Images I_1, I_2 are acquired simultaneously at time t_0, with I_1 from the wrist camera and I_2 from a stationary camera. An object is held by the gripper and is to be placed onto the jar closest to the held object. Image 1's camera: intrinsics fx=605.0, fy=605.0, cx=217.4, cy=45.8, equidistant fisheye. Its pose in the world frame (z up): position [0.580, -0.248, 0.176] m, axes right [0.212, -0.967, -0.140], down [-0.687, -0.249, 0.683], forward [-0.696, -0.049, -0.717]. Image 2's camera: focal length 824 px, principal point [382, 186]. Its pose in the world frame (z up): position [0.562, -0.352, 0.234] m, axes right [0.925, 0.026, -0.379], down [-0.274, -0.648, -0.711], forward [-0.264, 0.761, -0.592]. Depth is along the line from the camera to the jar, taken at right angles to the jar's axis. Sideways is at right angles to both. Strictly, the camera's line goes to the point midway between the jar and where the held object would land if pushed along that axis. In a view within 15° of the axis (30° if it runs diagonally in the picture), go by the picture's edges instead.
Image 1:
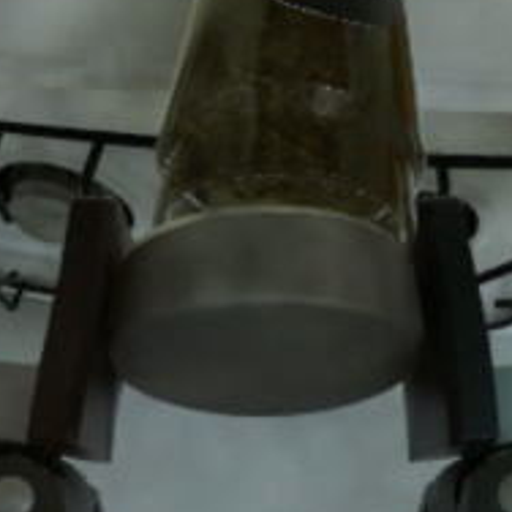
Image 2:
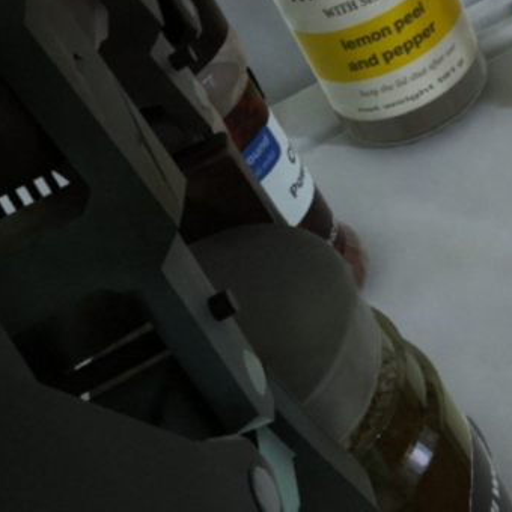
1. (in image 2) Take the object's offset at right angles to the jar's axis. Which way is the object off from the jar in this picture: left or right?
left
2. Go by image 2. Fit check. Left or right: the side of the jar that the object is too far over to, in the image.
Left
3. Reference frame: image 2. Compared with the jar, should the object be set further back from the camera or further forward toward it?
Further forward
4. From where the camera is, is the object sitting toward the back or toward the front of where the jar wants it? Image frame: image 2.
back
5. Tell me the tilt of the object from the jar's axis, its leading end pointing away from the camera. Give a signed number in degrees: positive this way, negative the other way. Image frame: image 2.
7.4
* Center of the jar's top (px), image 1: [283, 244]
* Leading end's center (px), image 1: [264, 291]
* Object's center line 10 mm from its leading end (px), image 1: [264, 351]
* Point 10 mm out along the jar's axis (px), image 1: [277, 306]
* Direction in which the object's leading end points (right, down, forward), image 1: [0.04, -0.62, 0.79]
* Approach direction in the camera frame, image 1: [0.14, -0.68, 0.72]
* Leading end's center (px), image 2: [251, 374]
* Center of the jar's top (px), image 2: [296, 389]
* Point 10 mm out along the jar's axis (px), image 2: [269, 354]
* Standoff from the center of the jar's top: 5.6 mm
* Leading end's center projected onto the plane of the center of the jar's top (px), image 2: [267, 393]
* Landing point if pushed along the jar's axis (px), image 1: [268, 259]
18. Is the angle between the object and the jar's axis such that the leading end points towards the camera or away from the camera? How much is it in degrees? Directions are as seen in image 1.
Away, 5.4°
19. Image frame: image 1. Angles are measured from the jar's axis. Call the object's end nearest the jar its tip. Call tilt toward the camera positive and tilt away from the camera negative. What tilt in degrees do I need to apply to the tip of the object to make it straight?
+5.4°
